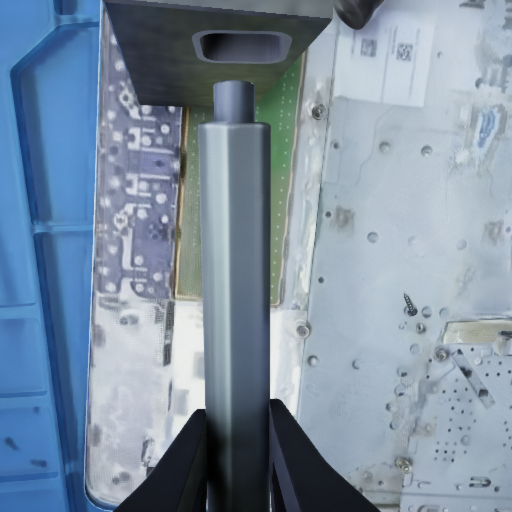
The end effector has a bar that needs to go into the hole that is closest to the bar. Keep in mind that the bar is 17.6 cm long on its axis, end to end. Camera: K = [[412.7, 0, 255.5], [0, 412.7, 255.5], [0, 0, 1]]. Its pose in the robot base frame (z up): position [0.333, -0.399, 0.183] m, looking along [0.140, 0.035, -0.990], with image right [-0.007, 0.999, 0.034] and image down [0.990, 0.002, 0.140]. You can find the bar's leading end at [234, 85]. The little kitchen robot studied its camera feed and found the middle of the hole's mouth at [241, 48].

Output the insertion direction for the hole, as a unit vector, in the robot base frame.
[-1.00, 0.00, 0.00]

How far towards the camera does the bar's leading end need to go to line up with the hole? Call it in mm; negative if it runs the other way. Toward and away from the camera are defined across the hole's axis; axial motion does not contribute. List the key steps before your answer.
Leading end at [234, 85], hole at [241, 48]
Gap along the axis ≈ 8.2 mm
Pushed straight in, it lands at [234, 48]
Its miss has a component of 0.5 px towards the camera
Scale that way ≈ 1.53 px/mm
Offset = 0.5 / 1.53 = 0.3 mm
So: -0.3

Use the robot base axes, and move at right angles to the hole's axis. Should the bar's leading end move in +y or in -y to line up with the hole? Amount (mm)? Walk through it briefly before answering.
Move right ≈ 1.8 mm, along [0.00, 1.00, -0.01]
Move away from the camera ≈ 0.3 mm, along [0.00, -0.01, -1.00]
y: 1.8 × 1.0 + 0.3 × -0.01 = 1.8 mm
So: +y, 1.8 mm

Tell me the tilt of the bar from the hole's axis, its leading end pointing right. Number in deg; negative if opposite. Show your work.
Leading end at [234, 85]
50 mm back along its center line: [236, 291]
If it were straight, that would be at [235, 292]
The difference has a component of 1.3 px right
At about 3.95 px/mm, that's 1.3 / 3.95 = 0.3 mm
Its back end leans asin(0.3 / 50) = 0° that way
So: 0

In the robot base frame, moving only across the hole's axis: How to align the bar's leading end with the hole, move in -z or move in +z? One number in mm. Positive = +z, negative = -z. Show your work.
Move right ≈ 1.8 mm, along [0.00, 1.00, -0.01]
Move away from the camera ≈ 0.3 mm, along [0.00, -0.01, -1.00]
z: 1.8 × -0.01 + 0.3 × -1.0 = -0.3 mm
So: -0.3

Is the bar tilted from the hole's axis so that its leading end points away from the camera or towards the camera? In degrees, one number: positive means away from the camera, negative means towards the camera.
-1

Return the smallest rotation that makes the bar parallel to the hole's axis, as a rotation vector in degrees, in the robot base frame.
[0, -1, 0]

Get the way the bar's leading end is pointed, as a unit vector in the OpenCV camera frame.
[0.00, -0.99, -0.16]

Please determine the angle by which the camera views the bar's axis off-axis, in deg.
77 degrees

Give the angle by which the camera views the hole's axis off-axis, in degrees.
71 degrees

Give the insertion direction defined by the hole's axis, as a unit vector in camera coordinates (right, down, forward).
[0.00, -0.99, -0.14]
